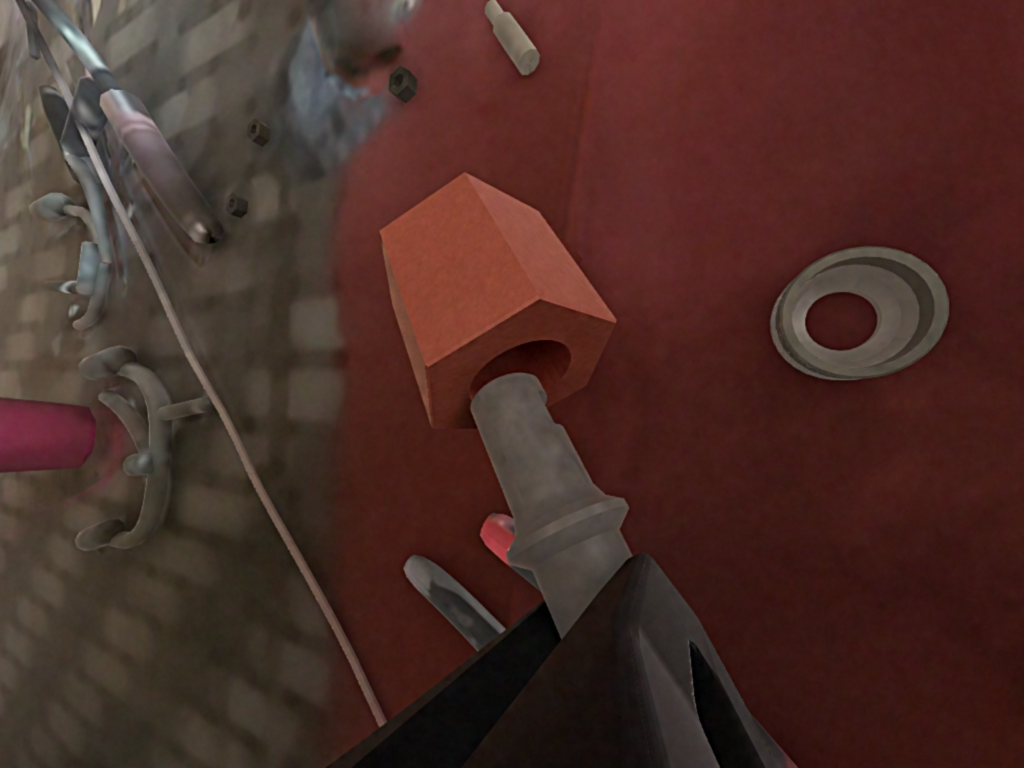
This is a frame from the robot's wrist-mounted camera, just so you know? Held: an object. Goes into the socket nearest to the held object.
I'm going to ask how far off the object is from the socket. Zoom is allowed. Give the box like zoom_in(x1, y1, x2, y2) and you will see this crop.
zoom_in(280, 250, 670, 640)
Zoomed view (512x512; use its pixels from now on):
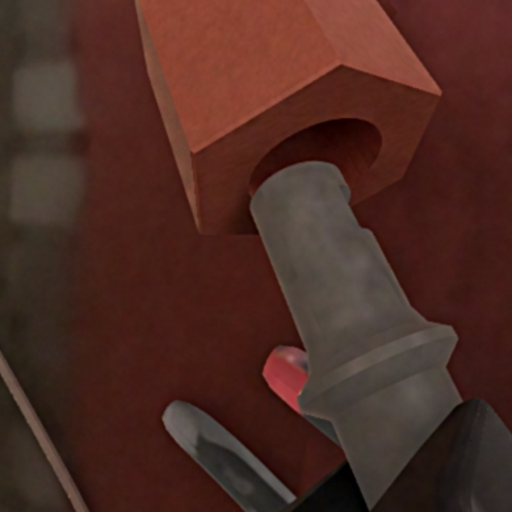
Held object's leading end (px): [294, 188]
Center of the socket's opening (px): [317, 167]
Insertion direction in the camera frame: [-0.37, -0.78, 0.50]
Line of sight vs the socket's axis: 60°
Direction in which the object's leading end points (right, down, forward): [-0.38, -0.79, 0.49]
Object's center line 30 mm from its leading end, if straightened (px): [371, 358]
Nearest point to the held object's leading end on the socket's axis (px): [321, 176]
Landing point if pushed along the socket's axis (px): [290, 179]

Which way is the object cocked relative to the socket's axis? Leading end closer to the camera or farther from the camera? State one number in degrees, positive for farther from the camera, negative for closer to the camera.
0

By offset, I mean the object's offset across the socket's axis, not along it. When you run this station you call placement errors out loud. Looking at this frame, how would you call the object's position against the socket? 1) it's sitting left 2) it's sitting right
1

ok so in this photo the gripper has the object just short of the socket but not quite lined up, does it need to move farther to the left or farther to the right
farther to the right
